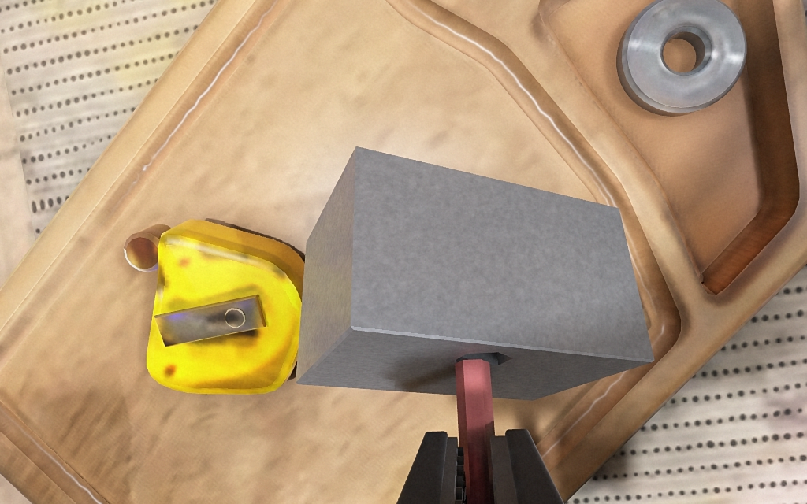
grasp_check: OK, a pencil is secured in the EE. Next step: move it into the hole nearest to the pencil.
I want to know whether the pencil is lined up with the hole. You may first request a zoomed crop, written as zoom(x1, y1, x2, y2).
zoom(390, 320, 570, 500)
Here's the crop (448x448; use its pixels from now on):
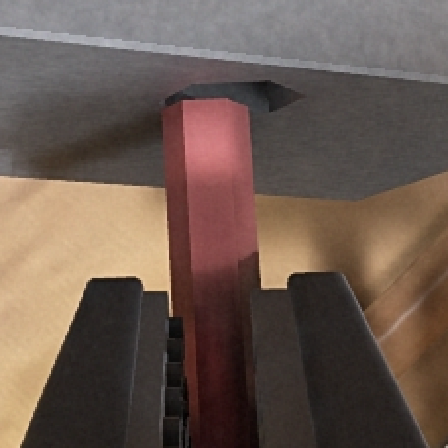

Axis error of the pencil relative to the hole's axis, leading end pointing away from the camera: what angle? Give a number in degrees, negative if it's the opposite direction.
-1
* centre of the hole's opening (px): (232, 99)
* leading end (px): (204, 108)
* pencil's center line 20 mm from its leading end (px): (219, 348)
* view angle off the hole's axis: 75°
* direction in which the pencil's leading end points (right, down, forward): [-0.01, -0.90, 0.43]
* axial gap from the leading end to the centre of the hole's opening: 0 mm
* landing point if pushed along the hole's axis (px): (204, 107)
